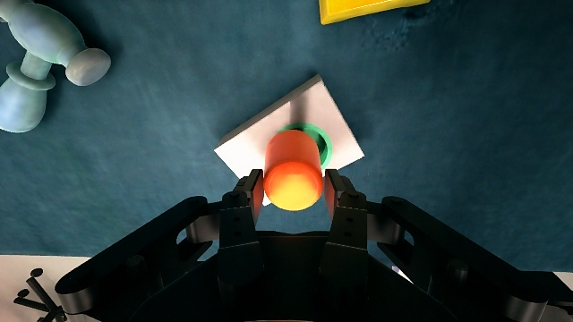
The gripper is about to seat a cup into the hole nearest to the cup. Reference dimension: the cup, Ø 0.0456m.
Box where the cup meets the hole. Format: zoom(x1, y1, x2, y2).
zoom(230, 100, 380, 250)
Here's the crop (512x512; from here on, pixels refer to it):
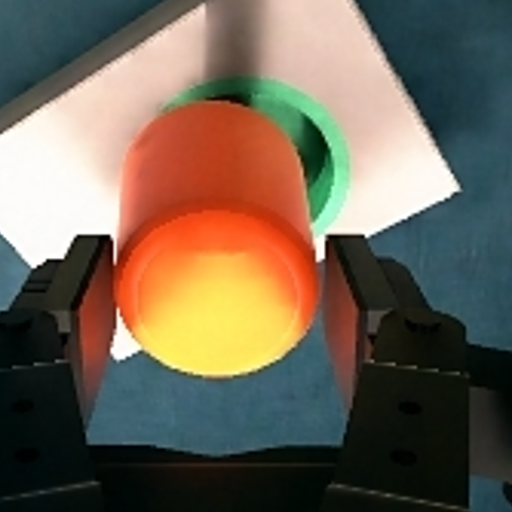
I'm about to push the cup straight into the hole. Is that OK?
Not yet. Tilt the cup's rear end 5° further from the camera, pivoting on its leading end. Move the cup 7.5 mm to the right. Then slide it straight in.
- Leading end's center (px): [212, 186]
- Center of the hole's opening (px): [242, 177]
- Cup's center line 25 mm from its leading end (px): [211, 232]
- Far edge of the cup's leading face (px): [211, 265]
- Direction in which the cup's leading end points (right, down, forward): [0.03, -0.43, 0.90]
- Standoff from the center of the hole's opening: 4.6 mm
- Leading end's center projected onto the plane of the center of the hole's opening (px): [212, 178]
